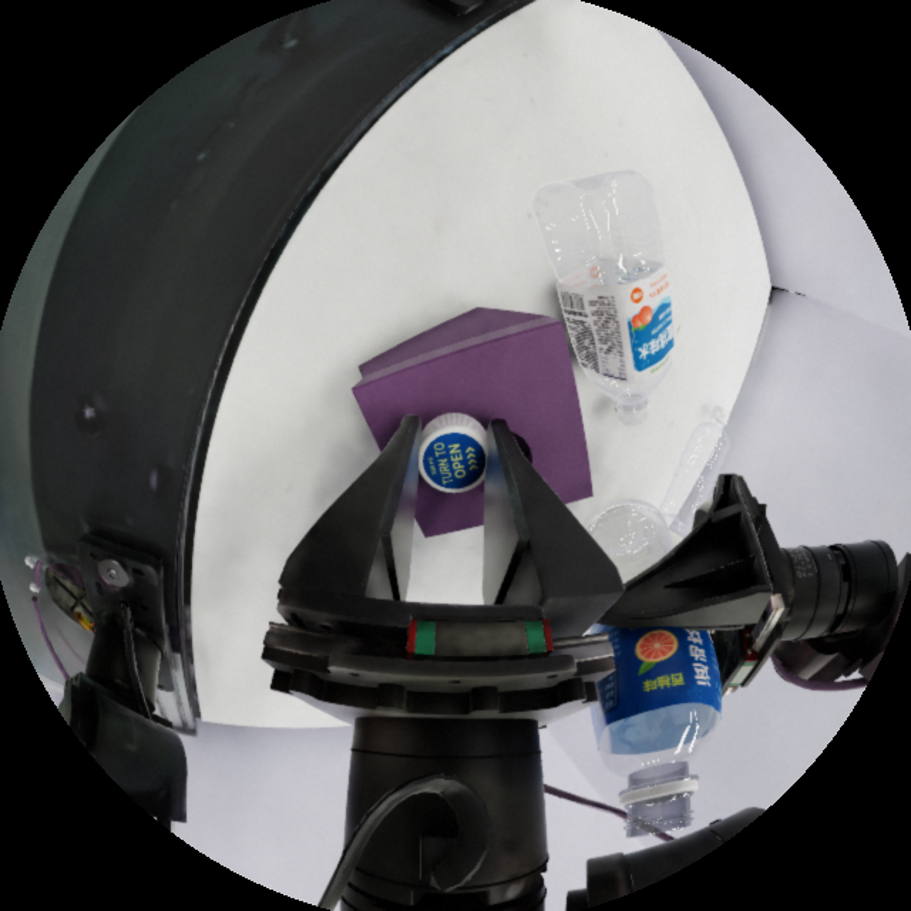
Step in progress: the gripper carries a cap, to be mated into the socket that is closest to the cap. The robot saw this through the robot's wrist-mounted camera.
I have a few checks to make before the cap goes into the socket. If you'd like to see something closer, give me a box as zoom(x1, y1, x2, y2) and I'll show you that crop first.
zoom(300, 290, 580, 570)
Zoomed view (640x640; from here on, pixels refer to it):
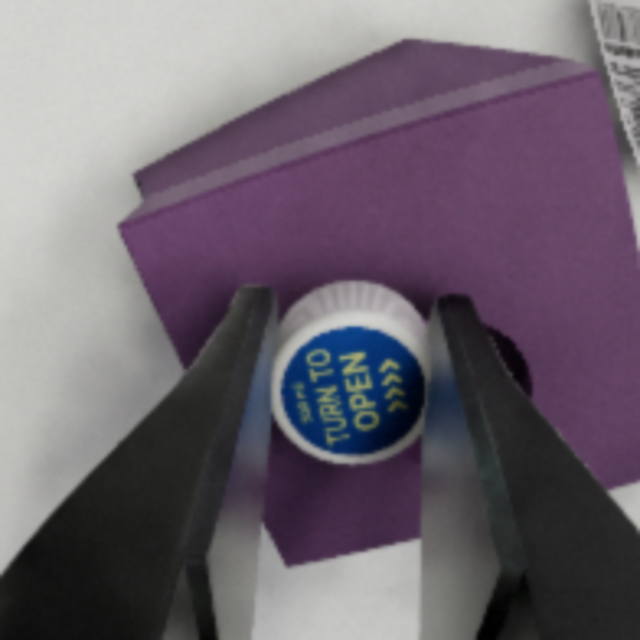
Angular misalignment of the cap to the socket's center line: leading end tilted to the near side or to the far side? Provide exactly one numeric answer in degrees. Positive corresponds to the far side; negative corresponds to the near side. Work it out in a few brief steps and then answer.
If it were straight, the cap would be seen about 27° from end-on
It's seen about 24° from end-on
Its tail end leans 27 - 24 = 3° to the near side, so its leading end points to the far side
=> 3
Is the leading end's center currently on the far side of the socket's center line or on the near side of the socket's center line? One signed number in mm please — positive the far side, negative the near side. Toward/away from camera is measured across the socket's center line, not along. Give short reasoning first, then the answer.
Leading end at (352, 356), socket at (446, 396)
Gap along the axis ≈ 2.7 mm
Pushed straight in, it lands at (353, 349)
Its miss has a component of 47.5 px to the near side
Scale that way ≈ 4.49 px/mm
Offset = 47.5 / 4.49 = 10.6 mm
=> -10.6
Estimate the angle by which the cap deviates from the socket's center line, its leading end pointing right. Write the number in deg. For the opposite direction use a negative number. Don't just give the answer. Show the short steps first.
Leading end at (352, 356)
10 mm back along its center line: (353, 379)
If it were straight, that would be at (349, 381)
The difference has a component of 3.7 px right
At about 5.61 px/mm, that's 3.7 / 5.61 = 0.7 mm
Its tail end leans asin(0.7 / 10) = 4° that way, so its leading end points left
=> -4
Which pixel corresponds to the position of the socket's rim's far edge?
(444, 466)
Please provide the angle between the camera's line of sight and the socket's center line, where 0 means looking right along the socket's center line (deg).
30°
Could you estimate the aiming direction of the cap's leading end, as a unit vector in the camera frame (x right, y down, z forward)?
[-0.02, -0.43, 0.90]
